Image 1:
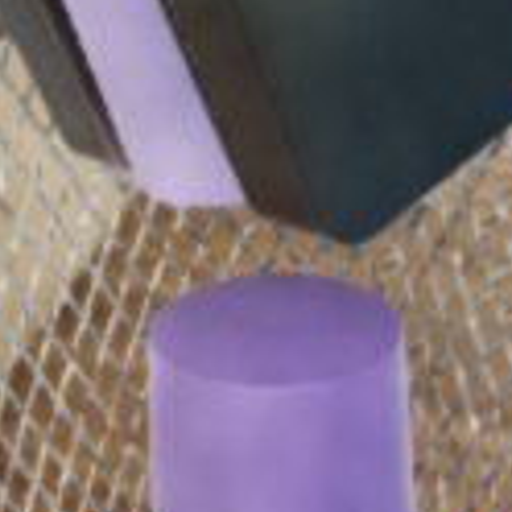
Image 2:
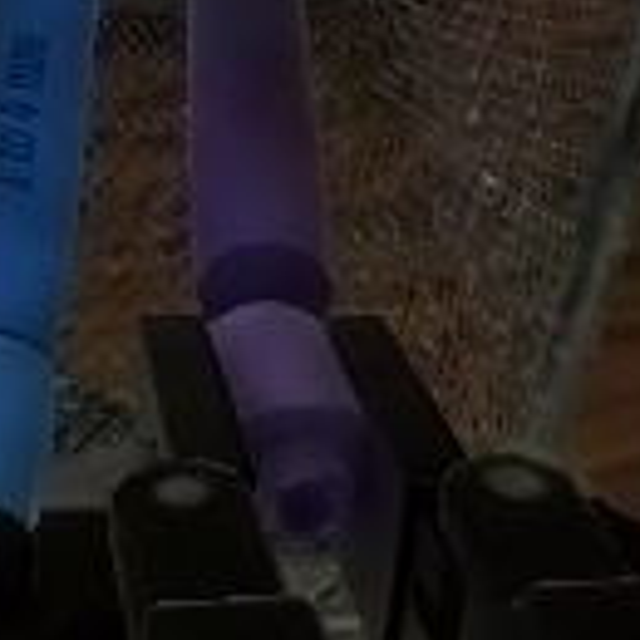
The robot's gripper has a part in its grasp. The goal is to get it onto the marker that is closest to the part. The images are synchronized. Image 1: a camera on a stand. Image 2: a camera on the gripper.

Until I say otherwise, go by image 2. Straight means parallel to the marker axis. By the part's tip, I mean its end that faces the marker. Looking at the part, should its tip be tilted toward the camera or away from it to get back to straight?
toward
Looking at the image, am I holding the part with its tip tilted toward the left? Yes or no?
Yes
